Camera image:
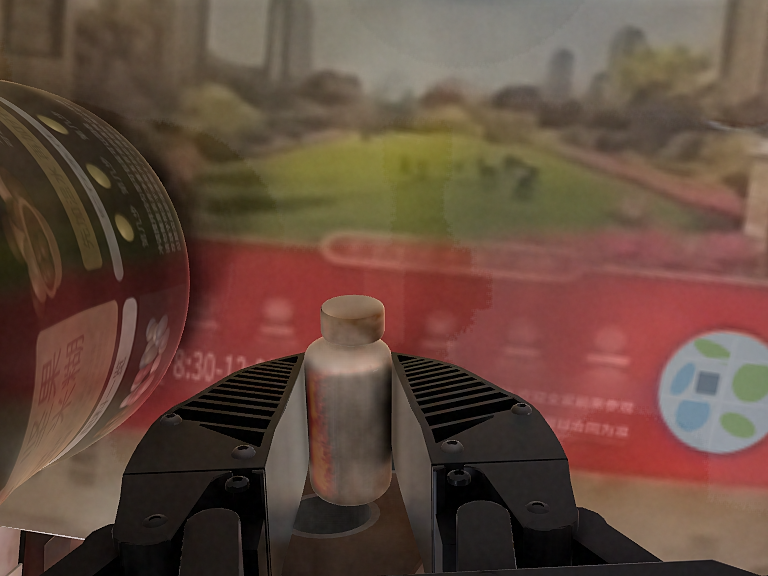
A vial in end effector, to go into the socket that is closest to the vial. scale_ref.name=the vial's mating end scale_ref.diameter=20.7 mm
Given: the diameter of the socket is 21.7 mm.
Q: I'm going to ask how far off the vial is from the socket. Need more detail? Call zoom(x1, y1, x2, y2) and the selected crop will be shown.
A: zoom(90, 156, 510, 576)
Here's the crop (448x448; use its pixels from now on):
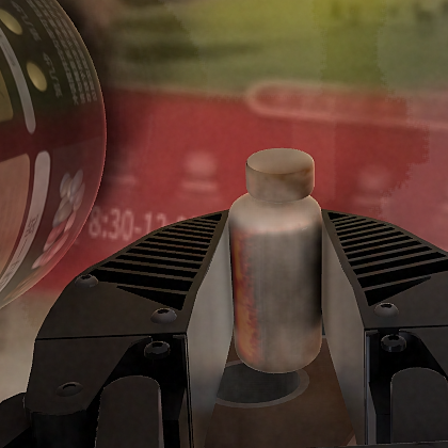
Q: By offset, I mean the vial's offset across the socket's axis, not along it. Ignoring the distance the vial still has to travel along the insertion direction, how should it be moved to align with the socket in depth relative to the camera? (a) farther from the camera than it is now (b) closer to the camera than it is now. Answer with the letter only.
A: b
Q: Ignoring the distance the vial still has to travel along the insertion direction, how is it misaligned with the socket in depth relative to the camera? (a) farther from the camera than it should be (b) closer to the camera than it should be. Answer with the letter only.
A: a
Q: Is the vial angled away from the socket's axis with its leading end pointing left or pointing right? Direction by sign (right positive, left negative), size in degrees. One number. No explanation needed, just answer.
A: 0
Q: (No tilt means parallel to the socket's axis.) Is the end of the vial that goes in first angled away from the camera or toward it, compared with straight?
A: away
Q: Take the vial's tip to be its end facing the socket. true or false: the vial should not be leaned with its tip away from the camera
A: true
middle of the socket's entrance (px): [253, 381]
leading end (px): [278, 348]
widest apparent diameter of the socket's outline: 94 px
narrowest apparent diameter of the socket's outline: 41 px
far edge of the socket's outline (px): [254, 361]
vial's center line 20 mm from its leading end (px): [276, 276]
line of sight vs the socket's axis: 65°
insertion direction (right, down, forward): [0.01, 0.99, 0.12]
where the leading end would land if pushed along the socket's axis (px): [278, 371]
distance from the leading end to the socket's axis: 8 mm
